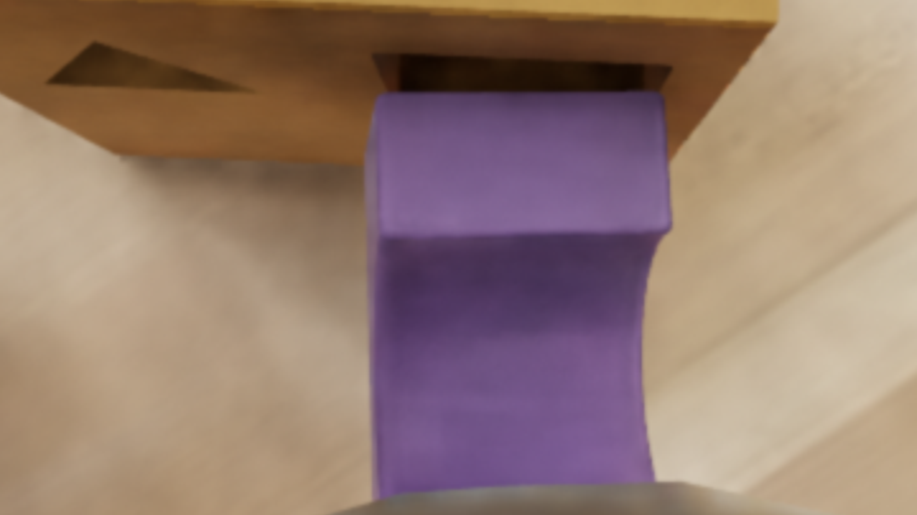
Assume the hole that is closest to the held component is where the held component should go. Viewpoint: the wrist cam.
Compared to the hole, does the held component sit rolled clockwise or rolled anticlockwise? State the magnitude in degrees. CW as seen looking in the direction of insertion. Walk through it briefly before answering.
Across its leading end, its midline runs from (369, 123) to (631, 120)
Matched to the hole, that would run from (369, 127) to (634, 116)
So it's rolled about 8° clockwise
=> 8° clockwise

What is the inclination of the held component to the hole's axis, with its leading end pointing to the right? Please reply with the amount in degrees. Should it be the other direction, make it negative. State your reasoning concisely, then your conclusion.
Leading end at (502, 121)
50 mm back along its center line: (517, 482)
If it were straight, that would be at (486, 481)
The difference has a component of 30.8 px to the right
At about 7.33 px/mm, that's 30.8 / 7.33 = 4.2 mm
Its rear end leans asin(4.2 / 50) = 5° that way, so its leading end points to the left
=> -5

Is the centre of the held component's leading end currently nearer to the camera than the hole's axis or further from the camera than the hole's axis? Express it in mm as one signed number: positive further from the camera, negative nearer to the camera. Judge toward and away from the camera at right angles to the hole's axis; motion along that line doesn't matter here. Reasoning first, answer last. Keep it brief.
Leading end at (502, 121), hole at (520, 91)
Gap along the axis ≈ 5.0 mm
Pushed straight in, it lands at (504, 87)
Its miss has a component of 3.6 px nearer to the camera
Scale that way ≈ 1.46 px/mm
Offset = 3.6 / 1.46 = 2.5 mm
=> -2.5

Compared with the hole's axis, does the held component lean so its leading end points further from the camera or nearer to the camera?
further

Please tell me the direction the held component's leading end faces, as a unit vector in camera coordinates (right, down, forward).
[-0.04, -0.99, 0.16]

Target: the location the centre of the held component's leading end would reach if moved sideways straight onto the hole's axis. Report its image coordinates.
(519, 125)

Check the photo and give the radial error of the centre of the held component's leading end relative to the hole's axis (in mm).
3.4
